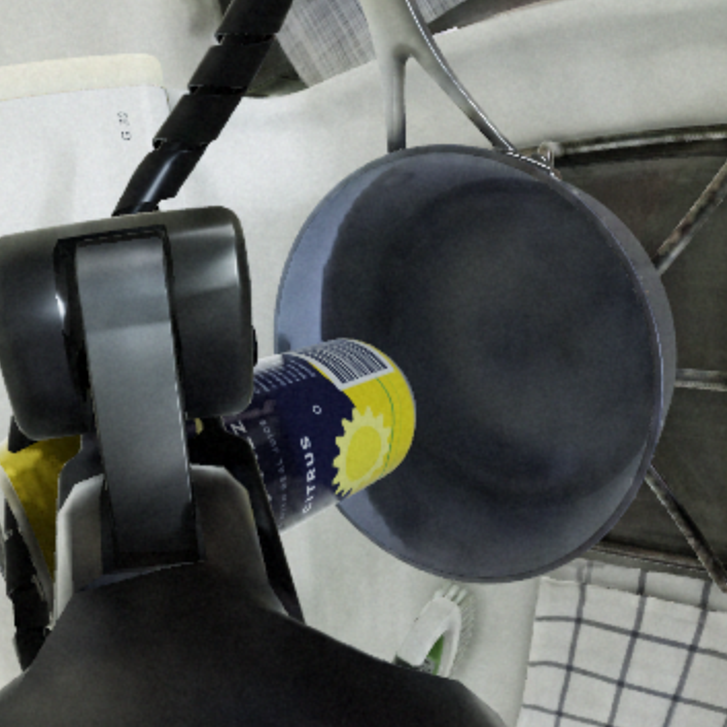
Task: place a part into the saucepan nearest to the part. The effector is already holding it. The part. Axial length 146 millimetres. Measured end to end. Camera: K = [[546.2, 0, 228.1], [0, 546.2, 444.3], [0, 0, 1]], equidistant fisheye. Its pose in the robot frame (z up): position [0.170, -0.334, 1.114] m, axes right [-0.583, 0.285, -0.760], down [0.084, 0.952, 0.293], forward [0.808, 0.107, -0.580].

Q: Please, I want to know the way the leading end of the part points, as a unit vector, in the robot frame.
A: [-0.01, 0.00, -1.00]

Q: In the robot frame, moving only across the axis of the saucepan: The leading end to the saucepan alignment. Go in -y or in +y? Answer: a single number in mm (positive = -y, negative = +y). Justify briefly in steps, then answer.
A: Move down in the image ≈ 0.3 mm, along [-0.17, 0.99, 0.00]
Move away from the camera ≈ -34.3 mm, along [0.99, 0.17, 0.00]
y: 0.3 × 0.99 + -34.3 × 0.17 = -5.5 mm
Final answer: 5.5

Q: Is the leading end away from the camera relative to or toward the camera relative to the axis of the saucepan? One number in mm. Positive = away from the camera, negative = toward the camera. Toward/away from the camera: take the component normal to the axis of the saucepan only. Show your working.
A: Leading end at [365, 404], saucepan at [433, 377]
Gap along the axis ≈ 1.4 mm
Pushed straight in, it lands at [367, 404]
Its miss has a component of 71.5 px away from the camera
Scale that way ≈ 2.09 px/mm
Offset = 71.5 / 2.09 = 34.2 mm
Final answer: 34.2

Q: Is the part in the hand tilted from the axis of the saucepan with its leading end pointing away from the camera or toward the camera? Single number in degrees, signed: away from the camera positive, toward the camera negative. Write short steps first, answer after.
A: If it were straight, the part would be seen about 40° from end-on
It's seen about 40° from end-on
Its tail end leans 40 - 40 = 0°
Final answer: 0

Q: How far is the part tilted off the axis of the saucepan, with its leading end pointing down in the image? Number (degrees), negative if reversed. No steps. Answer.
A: 0

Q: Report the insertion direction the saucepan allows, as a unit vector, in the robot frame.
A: [0.00, 0.00, -1.00]
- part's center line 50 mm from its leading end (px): [277, 441]
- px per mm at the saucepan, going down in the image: 2.8
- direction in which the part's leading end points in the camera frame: [0.76, -0.29, 0.58]
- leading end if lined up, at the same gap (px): [431, 378]
